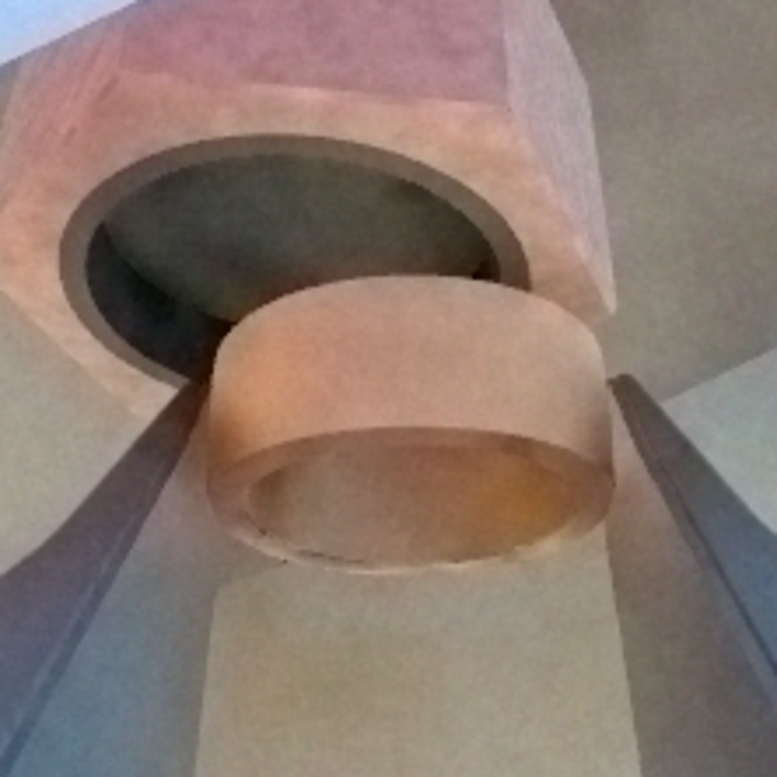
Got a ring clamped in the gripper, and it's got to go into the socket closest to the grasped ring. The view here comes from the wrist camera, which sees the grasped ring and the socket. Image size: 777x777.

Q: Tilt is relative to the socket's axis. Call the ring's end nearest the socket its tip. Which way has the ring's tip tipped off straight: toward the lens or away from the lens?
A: Toward the lens, by 5°.
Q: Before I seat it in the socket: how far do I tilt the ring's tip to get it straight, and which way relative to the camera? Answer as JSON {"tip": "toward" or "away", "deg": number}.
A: {"tip": "away", "deg": 5}
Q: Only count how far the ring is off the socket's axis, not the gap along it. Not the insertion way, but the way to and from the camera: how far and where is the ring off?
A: 10.1 mm too far from the camera
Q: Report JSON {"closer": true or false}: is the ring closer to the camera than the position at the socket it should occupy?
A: {"closer": false}
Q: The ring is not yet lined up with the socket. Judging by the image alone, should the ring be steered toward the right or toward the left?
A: Toward the left
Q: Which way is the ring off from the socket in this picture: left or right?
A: right
